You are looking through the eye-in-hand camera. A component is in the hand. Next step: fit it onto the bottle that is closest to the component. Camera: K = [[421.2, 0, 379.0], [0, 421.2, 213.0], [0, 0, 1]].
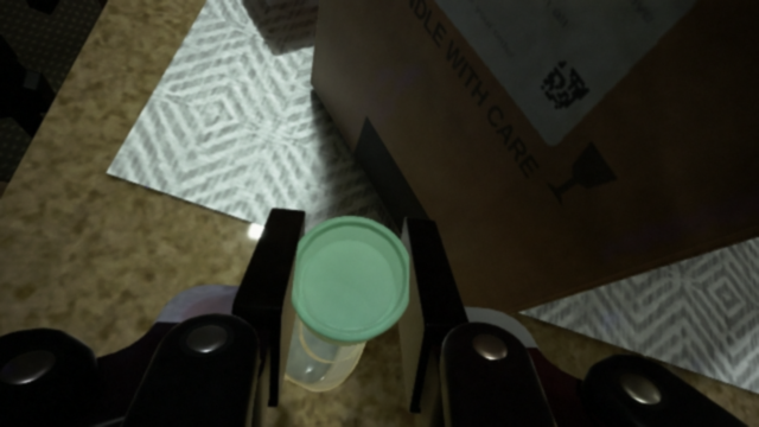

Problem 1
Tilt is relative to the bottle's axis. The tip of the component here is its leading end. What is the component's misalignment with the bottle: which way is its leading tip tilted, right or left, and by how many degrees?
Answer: Right, 6 degrees
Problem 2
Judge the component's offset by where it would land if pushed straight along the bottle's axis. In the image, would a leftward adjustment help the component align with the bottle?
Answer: No
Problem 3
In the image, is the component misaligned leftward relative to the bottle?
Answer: Yes
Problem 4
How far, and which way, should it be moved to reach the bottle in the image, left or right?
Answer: 0.8 mm right
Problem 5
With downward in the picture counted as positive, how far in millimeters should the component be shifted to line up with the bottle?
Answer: +5.6 mm
